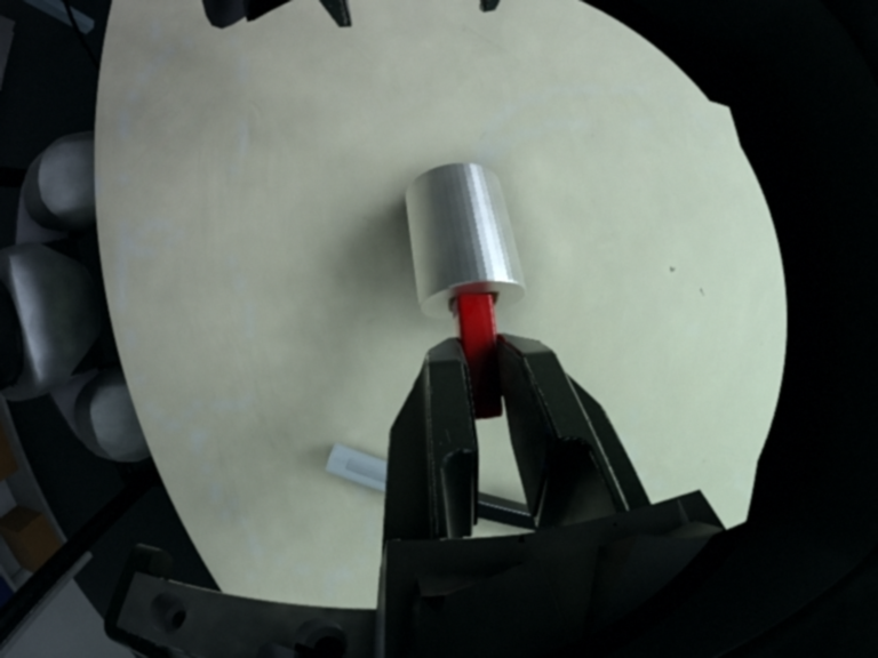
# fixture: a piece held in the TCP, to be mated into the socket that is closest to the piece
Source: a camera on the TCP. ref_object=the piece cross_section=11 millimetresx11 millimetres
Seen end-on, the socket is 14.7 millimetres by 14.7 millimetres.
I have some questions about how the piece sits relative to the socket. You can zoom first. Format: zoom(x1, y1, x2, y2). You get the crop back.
zoom(330, 260, 530, 460)
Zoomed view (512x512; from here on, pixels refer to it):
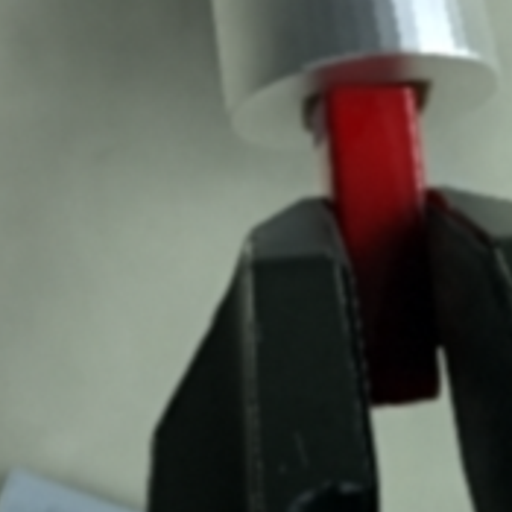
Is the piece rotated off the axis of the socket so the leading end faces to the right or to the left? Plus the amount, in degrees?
4° right
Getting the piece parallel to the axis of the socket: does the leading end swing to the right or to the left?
Left
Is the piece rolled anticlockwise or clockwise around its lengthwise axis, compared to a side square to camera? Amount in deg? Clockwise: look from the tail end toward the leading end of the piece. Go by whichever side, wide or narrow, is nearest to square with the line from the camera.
14° clockwise
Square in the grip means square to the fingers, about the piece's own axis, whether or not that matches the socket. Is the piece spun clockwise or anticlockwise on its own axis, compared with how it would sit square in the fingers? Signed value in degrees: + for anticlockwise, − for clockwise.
-8
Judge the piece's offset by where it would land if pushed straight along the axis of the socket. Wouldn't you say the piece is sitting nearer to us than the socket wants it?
Yes
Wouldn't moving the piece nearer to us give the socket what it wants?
No
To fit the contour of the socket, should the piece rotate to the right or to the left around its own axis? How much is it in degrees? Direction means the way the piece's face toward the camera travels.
10° left
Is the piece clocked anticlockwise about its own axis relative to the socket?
No
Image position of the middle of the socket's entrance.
x=365, y=107
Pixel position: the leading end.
x=361, y=102
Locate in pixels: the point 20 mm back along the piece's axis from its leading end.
x=378, y=271
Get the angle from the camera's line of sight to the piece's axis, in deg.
71
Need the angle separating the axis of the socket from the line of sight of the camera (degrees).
71
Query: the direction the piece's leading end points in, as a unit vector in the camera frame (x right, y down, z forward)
[-0.07, -0.96, 0.27]
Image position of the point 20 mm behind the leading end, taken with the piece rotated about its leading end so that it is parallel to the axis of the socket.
x=389, y=270
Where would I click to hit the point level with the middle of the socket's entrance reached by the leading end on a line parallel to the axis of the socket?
x=359, y=94
